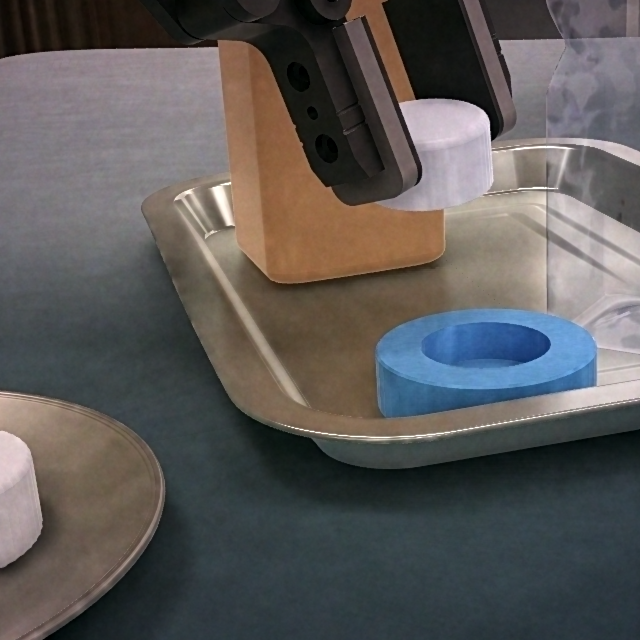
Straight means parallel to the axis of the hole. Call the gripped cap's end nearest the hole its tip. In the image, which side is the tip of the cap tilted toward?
Right
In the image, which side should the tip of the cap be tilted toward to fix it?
Left
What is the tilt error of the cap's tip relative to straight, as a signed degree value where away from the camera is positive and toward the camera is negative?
+10°
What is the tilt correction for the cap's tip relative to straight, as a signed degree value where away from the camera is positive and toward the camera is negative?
-10°
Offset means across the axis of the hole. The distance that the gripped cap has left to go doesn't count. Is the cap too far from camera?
Yes
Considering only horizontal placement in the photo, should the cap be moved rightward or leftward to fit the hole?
It should be moved rightward.
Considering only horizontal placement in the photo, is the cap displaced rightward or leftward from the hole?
It's displaced leftward.
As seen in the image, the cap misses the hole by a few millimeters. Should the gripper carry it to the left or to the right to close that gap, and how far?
To the right, 12 mm
